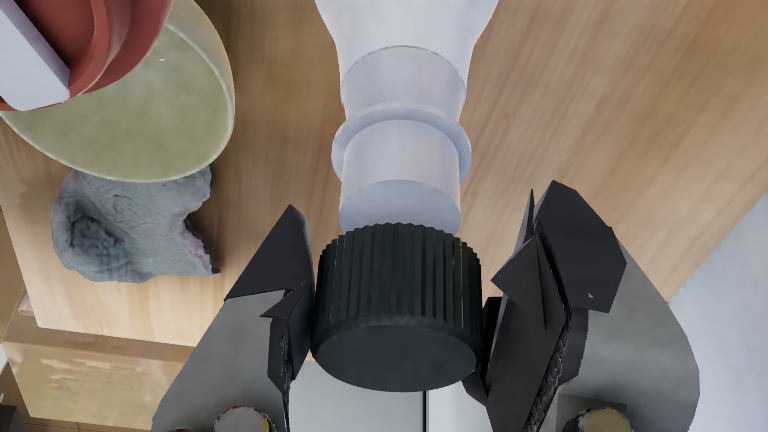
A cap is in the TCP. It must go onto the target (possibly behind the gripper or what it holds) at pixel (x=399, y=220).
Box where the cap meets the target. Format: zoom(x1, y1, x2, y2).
zoom(270, 82, 620, 432)
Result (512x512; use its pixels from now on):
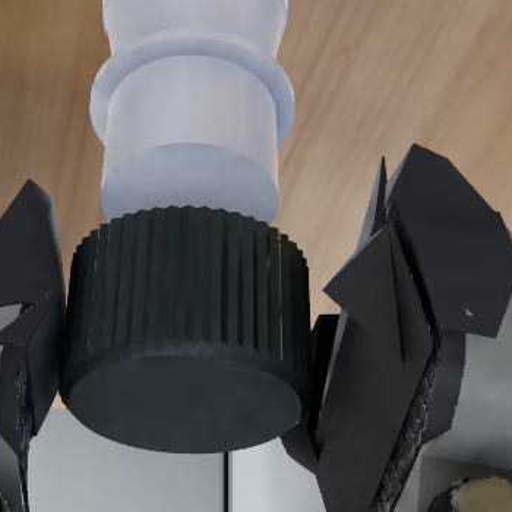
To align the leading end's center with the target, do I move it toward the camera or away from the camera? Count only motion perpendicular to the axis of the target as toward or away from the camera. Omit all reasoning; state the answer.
away
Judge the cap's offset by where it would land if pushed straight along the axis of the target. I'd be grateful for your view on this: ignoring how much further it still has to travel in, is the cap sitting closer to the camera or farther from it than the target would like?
closer
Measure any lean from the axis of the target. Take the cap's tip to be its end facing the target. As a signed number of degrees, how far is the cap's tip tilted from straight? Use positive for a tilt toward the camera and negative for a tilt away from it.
+4°
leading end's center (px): [189, 272]
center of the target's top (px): [189, 203]
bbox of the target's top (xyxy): [100, 142, 279, 256]
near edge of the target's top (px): [191, 142]
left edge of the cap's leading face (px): [71, 268]
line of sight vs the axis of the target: 50 degrees
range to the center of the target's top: 16.0 cm
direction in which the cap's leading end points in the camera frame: [0.04, -0.81, 0.58]
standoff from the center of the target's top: 16.2 mm
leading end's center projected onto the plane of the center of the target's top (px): [191, 180]
